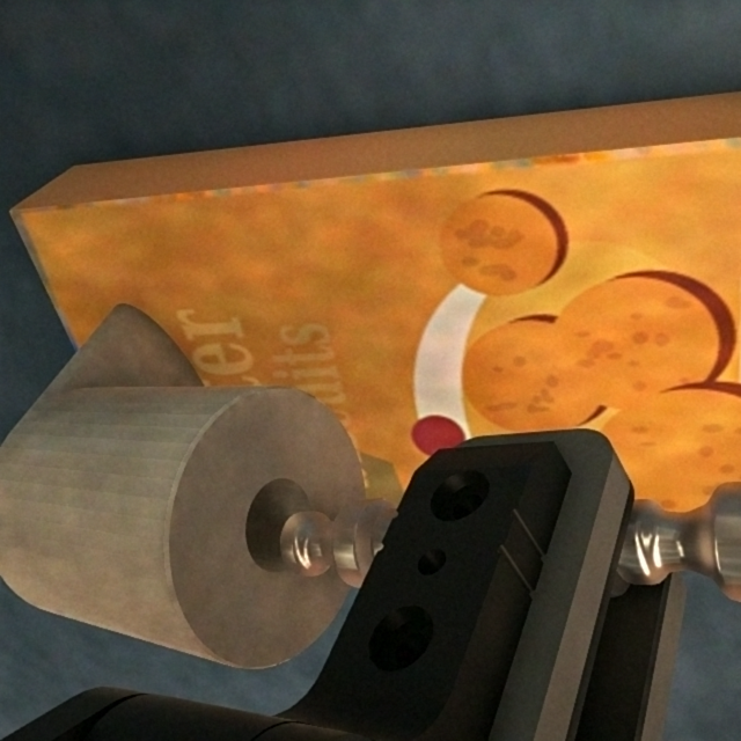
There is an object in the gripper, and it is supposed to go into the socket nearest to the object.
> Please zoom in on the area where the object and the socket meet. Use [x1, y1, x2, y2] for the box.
[200, 450, 420, 670]
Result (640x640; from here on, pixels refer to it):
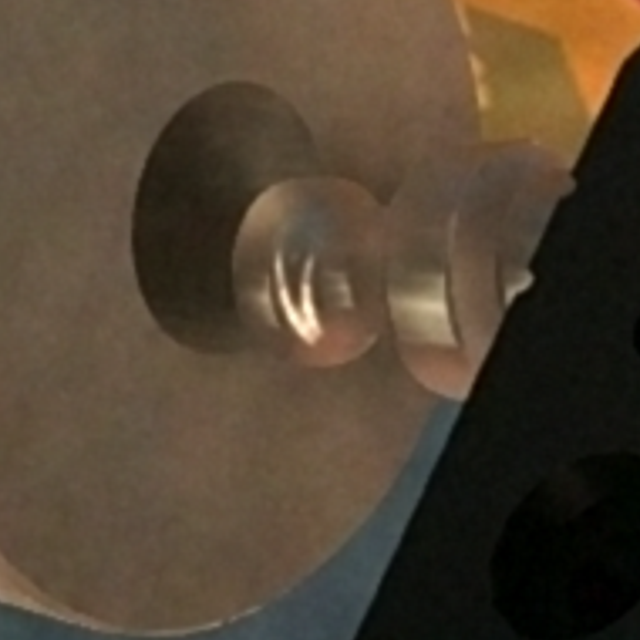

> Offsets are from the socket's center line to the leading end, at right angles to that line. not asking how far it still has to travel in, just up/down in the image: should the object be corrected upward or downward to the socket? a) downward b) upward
b

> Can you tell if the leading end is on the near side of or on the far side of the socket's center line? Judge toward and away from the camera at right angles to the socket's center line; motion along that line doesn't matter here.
far side

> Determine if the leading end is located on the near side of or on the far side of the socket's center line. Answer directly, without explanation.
far side

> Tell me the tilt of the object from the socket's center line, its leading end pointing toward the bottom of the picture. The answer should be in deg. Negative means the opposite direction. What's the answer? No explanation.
+6

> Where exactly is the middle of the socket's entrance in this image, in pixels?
x=232, y=217

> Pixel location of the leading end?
x=278, y=270

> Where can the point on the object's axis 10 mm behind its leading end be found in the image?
x=431, y=269

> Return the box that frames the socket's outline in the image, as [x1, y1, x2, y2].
[131, 81, 324, 354]

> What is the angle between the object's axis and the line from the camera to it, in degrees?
47

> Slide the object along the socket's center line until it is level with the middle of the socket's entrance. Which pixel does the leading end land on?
x=269, y=269
